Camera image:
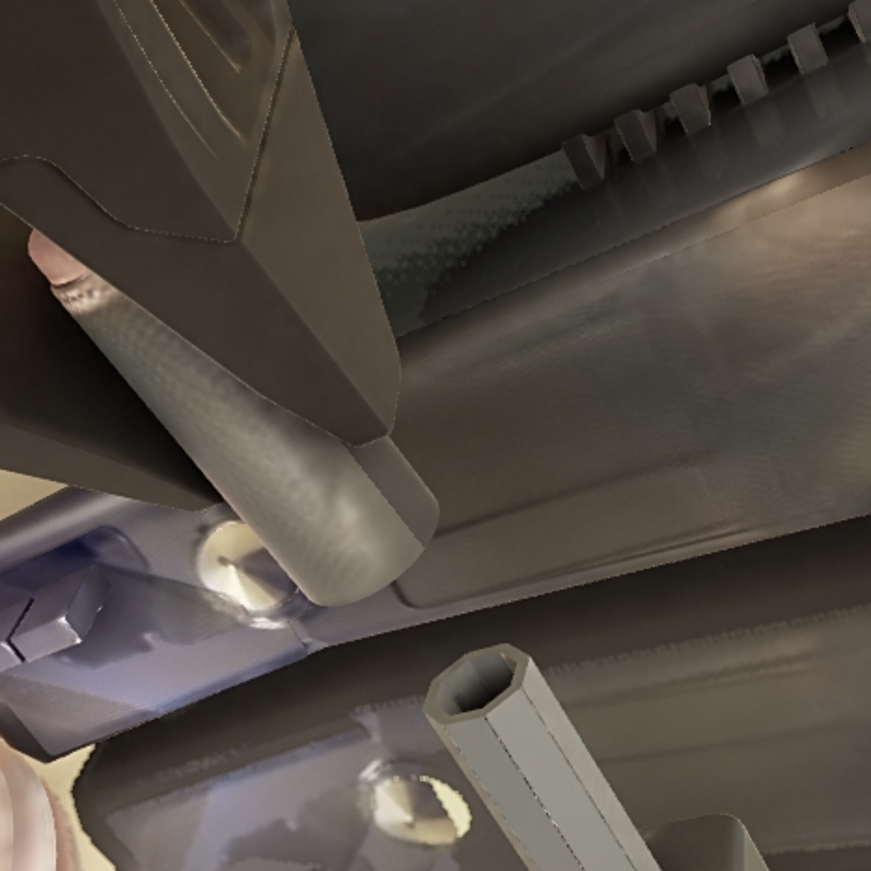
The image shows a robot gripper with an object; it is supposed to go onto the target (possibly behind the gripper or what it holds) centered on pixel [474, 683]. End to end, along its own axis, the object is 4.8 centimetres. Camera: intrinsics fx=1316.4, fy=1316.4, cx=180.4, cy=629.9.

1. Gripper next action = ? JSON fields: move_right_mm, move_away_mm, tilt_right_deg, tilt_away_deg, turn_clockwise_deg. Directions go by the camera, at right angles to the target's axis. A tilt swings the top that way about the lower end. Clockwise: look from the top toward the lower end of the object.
{"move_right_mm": 1.5, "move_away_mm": -5.0, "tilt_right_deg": 5, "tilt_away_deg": 6, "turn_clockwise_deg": 0}
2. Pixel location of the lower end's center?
(369, 545)
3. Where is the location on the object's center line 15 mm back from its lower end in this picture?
(289, 446)
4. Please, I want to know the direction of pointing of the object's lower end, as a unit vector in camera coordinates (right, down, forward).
[0.61, 0.65, 0.46]
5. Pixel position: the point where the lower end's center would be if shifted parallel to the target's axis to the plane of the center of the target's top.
(450, 671)
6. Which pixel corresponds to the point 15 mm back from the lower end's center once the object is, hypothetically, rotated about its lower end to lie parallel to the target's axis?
(296, 434)
